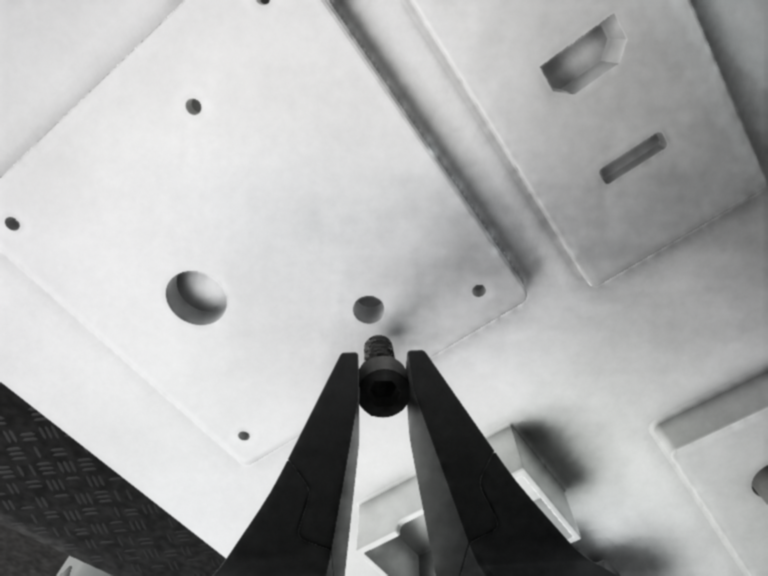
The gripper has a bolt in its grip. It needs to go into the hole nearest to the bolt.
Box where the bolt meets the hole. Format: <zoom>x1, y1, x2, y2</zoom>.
<zoom>260, 200, 470, 410</zoom>
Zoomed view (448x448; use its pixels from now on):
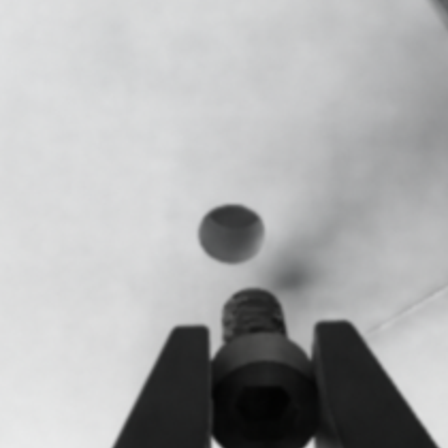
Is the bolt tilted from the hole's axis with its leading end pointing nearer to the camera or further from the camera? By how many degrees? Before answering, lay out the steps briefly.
If it were straight, the bolt would be seen about 33° from end-on
It's seen about 22° from end-on
Its rear end leans 33 - 22 = 11° nearer to the camera, so its leading end points further from the camera
=> 11 degrees further
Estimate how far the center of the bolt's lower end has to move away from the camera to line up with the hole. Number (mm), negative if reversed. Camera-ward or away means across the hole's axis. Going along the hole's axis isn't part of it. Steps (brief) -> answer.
Leading end at (251, 315), hole at (232, 234)
Gap along the axis ≈ 5.6 mm
Pushed straight in, it lands at (252, 293)
Its miss has a component of 57.0 px further from the camera
Scale that way ≈ 6.37 px/mm
Offset = 57.0 / 6.37 = 8.9 mm
=> -8.9
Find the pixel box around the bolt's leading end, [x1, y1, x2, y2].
[221, 286, 282, 343]
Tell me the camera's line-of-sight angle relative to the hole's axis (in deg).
29
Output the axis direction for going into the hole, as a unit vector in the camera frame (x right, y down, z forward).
[0.01, -0.44, 0.90]
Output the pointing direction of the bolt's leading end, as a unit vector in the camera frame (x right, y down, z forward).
[-0.06, -0.27, 0.96]
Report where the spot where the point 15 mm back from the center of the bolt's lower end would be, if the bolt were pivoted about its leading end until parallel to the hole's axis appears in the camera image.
(249, 381)
